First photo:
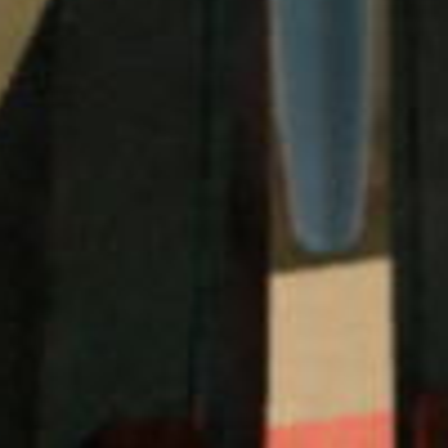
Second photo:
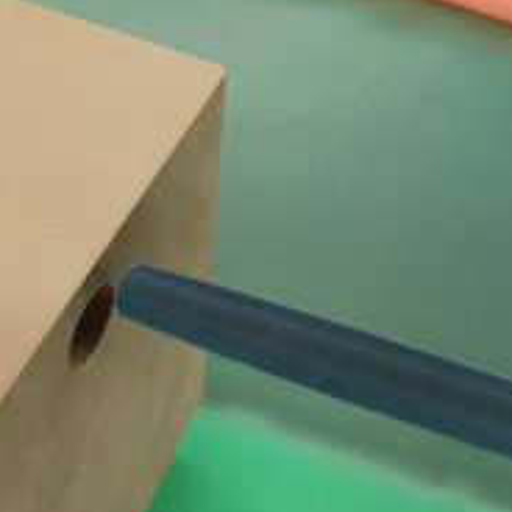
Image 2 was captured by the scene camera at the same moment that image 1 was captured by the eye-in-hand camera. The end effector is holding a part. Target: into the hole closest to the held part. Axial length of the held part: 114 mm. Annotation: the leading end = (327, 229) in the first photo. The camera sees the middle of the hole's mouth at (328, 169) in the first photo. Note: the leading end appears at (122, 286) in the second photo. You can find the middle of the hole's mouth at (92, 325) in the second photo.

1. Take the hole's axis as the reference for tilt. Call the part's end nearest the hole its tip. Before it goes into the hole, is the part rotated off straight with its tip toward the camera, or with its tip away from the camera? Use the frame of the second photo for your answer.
It's rotated with its tip toward the camera.
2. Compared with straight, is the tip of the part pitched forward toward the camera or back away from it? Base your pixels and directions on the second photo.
The tip is pitched forward toward the camera.
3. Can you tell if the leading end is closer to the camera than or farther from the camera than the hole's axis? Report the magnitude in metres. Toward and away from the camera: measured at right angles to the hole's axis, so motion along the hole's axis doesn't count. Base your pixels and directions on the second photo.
Closer, 0.005 m
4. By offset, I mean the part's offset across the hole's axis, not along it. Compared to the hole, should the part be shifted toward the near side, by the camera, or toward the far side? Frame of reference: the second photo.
Toward the far side, 5 mm.
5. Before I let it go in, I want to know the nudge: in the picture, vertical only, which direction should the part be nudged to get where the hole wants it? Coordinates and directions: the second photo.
Down
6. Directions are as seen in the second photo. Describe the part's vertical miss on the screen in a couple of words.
Too far up
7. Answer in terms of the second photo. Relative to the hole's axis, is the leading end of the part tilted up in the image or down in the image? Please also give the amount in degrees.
0°
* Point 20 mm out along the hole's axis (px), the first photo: (332, 39)
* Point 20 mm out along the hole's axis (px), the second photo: (290, 395)
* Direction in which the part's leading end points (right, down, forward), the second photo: [-0.95, -0.32, 0.02]
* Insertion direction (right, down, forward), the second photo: [-0.95, -0.31, 0.05]
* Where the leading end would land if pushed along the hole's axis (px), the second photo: (94, 276)
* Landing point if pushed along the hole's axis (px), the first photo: (326, 245)
